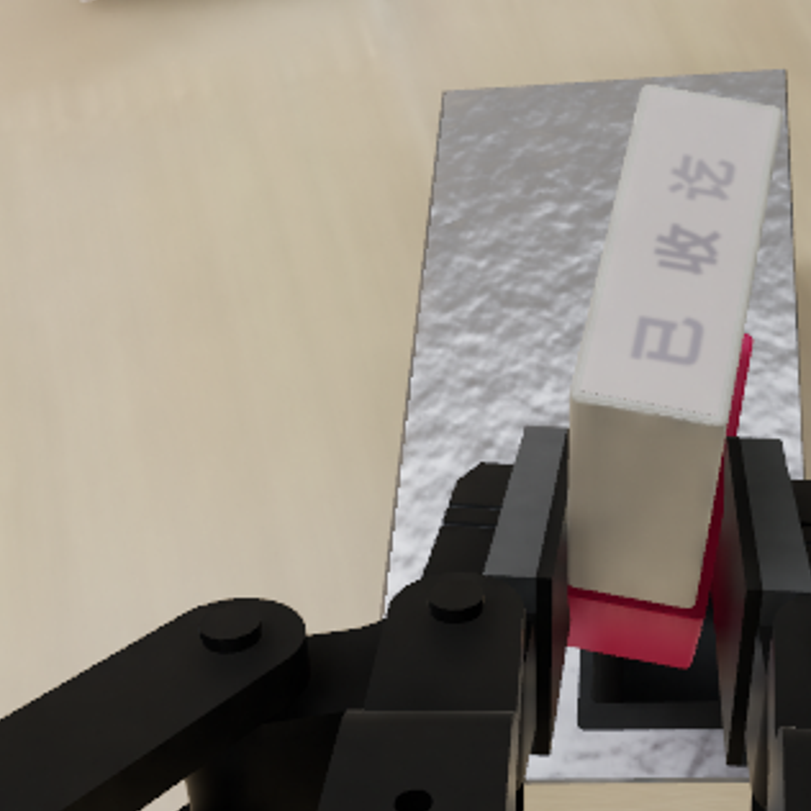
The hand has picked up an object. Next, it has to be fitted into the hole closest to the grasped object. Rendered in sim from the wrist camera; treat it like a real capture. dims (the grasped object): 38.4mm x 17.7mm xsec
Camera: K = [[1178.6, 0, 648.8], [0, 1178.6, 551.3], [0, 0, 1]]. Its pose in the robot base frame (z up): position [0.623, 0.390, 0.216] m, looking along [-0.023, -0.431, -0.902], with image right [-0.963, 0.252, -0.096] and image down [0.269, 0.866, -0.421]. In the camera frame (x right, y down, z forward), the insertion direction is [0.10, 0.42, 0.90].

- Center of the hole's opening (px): (659, 574)
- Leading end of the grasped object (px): (650, 525)
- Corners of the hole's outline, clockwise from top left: (600, 460), (721, 456), (724, 701), (591, 703)
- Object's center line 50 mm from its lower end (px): (671, 335)
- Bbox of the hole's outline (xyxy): [591, 456, 724, 703]
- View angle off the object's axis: 22.0°
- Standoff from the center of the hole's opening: 17 mm
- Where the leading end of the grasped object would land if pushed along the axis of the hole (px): (661, 574)
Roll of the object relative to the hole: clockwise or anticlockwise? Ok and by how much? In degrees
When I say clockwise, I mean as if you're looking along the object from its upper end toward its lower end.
Clockwise, 9.7°
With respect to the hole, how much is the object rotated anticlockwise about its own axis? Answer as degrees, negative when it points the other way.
-9.7
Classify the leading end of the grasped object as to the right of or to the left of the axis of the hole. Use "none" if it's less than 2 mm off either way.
none
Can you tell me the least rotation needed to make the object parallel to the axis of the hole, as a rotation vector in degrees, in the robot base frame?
[6, 6, 0]
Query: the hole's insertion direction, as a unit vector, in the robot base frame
[0.00, 0.00, -1.00]
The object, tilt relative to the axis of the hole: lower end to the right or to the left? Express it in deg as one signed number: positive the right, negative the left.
-6.8
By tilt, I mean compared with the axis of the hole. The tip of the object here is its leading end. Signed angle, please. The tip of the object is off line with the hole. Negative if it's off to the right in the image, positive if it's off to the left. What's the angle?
6.8°
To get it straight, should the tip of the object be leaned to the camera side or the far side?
Lean it 5.9° to the camera side.
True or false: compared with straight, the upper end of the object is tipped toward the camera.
True
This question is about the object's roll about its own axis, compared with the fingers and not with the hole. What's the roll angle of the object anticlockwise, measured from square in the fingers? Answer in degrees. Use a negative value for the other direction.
-7.9
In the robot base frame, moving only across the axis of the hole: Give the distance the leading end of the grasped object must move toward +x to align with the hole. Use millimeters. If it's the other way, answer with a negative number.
0
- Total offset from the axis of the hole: 0 mm
